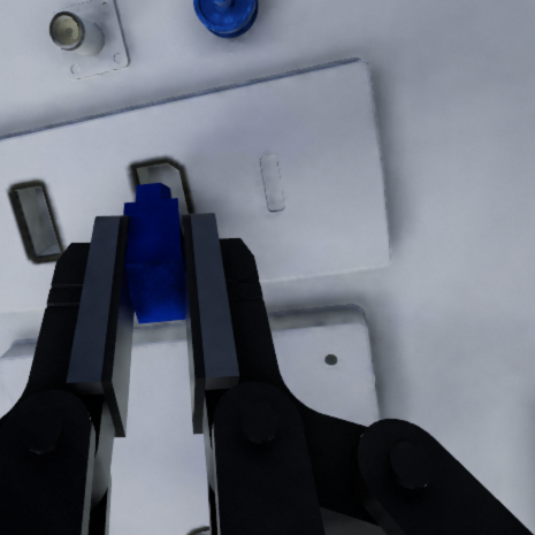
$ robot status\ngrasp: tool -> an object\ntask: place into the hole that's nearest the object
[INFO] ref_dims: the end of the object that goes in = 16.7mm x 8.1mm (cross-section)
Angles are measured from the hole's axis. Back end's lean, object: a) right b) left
a
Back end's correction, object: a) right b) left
b
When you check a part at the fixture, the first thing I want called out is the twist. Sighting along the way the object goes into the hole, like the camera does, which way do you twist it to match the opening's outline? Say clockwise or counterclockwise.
counterclockwise
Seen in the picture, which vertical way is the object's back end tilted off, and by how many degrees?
Down, 28°
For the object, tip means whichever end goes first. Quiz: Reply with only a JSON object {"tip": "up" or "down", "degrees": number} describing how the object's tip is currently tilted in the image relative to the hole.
{"tip": "up", "degrees": 28}
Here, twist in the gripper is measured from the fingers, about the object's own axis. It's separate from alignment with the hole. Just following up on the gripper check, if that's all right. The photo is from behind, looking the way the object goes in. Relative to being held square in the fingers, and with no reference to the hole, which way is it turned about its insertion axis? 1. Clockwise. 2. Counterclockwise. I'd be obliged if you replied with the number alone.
2
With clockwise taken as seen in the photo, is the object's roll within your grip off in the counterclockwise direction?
Yes
